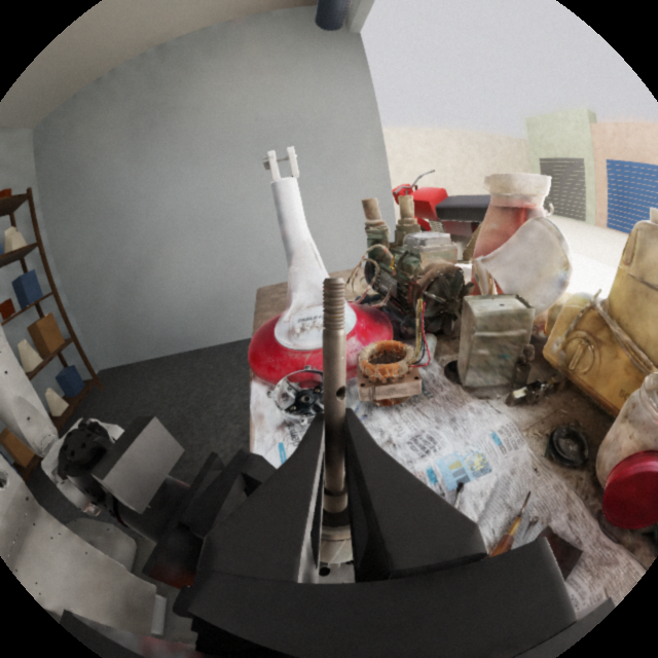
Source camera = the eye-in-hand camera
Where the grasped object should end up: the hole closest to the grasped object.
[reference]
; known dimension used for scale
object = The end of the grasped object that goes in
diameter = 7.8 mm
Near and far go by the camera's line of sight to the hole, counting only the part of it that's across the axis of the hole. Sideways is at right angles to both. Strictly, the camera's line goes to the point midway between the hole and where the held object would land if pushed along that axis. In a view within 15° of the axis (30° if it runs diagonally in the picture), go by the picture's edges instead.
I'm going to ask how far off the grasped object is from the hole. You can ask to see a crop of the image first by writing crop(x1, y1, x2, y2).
crop(290, 500, 400, 610)
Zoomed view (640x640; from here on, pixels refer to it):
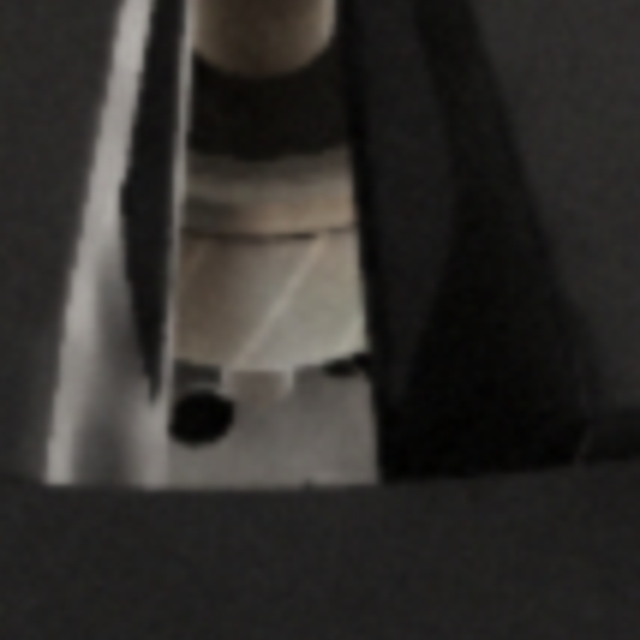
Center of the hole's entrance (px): (197, 414)
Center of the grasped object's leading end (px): (257, 377)
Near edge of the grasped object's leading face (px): (279, 400)
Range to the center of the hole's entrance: 20.1 cm
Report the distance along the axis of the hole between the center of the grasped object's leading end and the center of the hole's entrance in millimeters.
Unclear from this far: roughly 0 to 13 mm. A closer look would settle it.
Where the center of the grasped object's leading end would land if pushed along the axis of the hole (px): (263, 386)
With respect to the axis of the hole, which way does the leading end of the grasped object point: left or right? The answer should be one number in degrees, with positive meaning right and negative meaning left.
-16
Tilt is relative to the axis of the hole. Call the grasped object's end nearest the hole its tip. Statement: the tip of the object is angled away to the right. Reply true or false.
false
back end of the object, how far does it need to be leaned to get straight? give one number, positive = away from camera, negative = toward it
-7°
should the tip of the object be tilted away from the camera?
yes
